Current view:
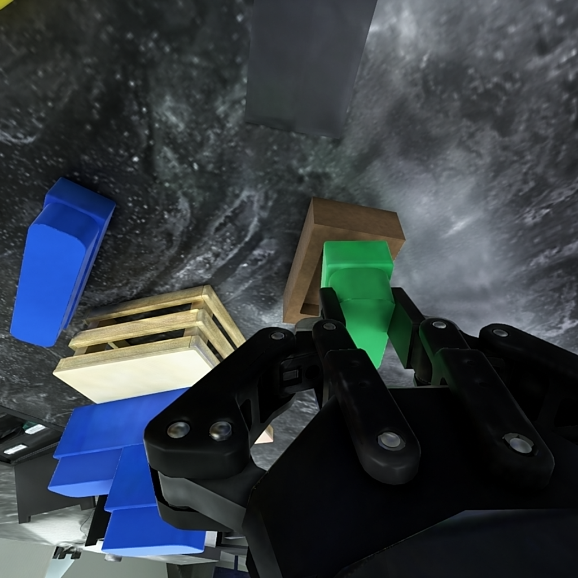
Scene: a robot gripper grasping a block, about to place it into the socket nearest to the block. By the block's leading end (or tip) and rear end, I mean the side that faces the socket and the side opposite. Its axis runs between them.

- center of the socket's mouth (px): (335, 285)
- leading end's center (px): (349, 285)
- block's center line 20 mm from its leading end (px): (353, 312)
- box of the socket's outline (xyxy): [299, 243, 378, 319]
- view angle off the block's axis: 45 degrees
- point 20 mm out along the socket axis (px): (337, 309)
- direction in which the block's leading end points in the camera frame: [0.00, -0.71, 0.71]
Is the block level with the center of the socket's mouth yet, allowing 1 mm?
no
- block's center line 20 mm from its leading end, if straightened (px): (353, 313)
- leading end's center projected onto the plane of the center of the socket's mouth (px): (345, 261)
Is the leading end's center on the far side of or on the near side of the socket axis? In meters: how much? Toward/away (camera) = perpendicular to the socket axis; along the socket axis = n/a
0.0198 m to the near side
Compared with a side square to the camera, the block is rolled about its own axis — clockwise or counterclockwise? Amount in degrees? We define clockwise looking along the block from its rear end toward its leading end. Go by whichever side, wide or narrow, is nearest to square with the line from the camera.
13 degrees clockwise
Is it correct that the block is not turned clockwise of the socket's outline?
Yes
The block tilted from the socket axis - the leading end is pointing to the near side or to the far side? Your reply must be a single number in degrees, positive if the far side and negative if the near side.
1
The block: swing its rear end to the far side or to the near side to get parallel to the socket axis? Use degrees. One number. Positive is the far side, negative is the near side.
1
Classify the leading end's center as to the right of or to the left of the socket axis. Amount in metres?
0.0082 m right
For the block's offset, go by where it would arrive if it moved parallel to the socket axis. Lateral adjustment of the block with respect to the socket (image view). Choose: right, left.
Left
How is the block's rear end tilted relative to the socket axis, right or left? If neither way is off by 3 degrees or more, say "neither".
neither
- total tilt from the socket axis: 2 degrees
